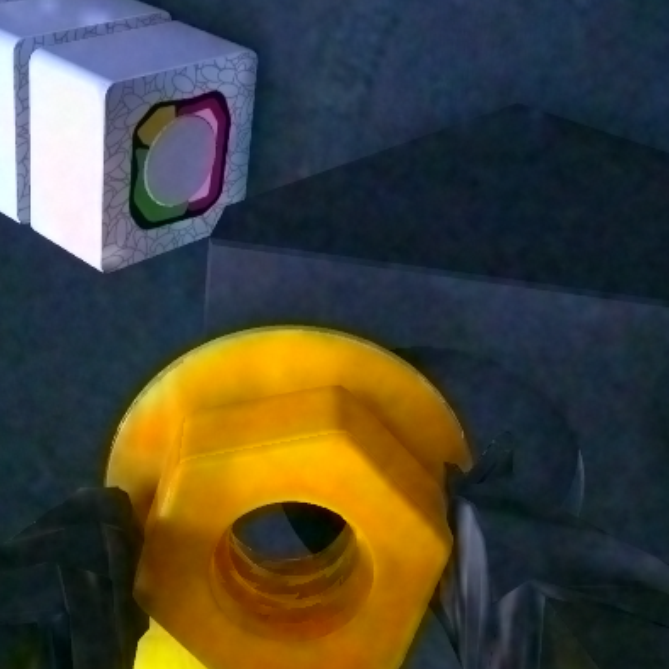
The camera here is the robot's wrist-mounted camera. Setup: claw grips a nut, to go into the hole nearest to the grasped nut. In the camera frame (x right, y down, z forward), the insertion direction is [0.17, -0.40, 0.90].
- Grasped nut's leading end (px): x=289, y=496
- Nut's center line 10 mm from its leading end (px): x=290, y=556
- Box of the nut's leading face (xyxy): [105, 326, 473, 648]
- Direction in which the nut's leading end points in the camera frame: [0.02, -0.33, 0.94]
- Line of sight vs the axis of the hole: 34 deg
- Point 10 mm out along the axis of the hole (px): x=423, y=533
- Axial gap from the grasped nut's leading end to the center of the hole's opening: 28.4 mm
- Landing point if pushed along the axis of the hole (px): x=322, y=354
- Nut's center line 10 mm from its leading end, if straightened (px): x=273, y=563
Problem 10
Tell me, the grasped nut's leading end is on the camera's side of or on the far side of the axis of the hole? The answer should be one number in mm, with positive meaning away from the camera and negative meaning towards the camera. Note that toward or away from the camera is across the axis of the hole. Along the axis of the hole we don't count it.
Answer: -15.3
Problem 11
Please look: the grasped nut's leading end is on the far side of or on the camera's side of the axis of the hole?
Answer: Camera's side
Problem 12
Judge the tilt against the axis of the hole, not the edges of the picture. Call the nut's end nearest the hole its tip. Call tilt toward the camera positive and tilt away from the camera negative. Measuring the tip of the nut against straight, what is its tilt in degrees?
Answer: -5°
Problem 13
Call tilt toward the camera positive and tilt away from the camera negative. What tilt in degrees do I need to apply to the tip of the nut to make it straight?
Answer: +5°
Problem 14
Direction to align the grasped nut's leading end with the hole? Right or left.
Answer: Right
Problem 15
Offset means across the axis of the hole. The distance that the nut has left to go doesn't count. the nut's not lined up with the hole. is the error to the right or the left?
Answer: to the left
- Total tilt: 10 deg
